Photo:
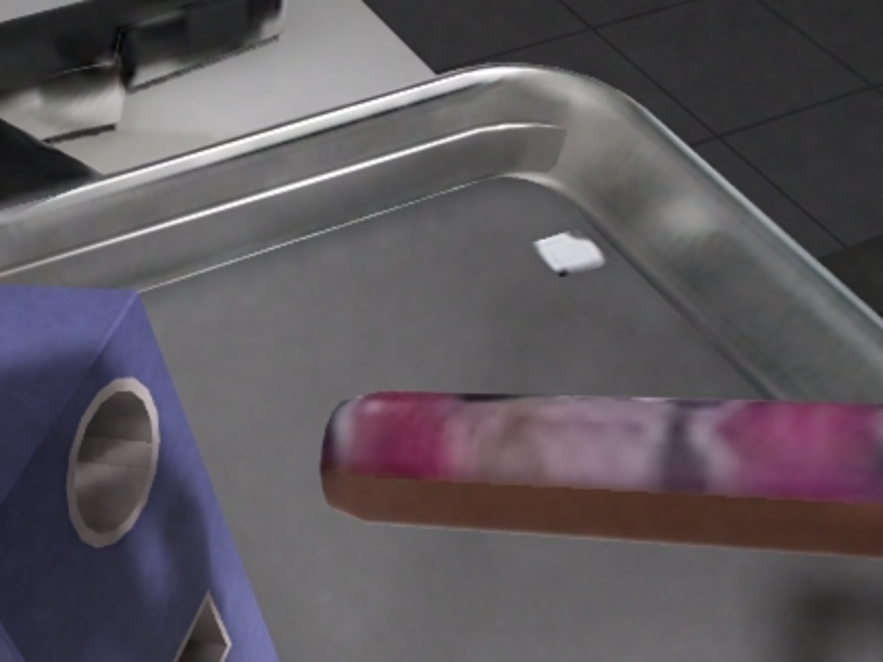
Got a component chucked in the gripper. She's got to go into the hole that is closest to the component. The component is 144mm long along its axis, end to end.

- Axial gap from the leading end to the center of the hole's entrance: 26 mm

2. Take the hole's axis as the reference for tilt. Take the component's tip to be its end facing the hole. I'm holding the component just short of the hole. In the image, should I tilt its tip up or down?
Up

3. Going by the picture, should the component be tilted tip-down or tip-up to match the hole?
tip-up
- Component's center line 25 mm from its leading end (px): (555, 464)
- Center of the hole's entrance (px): (115, 462)
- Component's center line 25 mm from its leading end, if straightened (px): (553, 476)
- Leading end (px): (337, 454)

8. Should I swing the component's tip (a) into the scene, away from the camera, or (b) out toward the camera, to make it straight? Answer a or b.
a

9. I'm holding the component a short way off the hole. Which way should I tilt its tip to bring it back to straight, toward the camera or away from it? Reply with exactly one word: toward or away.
away
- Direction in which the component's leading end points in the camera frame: [-0.91, -0.07, 0.41]
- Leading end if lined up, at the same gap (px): (311, 484)

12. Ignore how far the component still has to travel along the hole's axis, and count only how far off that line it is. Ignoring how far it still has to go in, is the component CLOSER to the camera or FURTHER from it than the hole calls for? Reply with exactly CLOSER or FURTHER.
FURTHER

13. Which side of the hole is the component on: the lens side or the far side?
the far side

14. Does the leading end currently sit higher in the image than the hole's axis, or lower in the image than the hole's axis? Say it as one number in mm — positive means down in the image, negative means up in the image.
-4

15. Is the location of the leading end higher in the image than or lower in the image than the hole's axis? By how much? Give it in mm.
4 mm higher
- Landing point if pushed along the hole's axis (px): (146, 435)
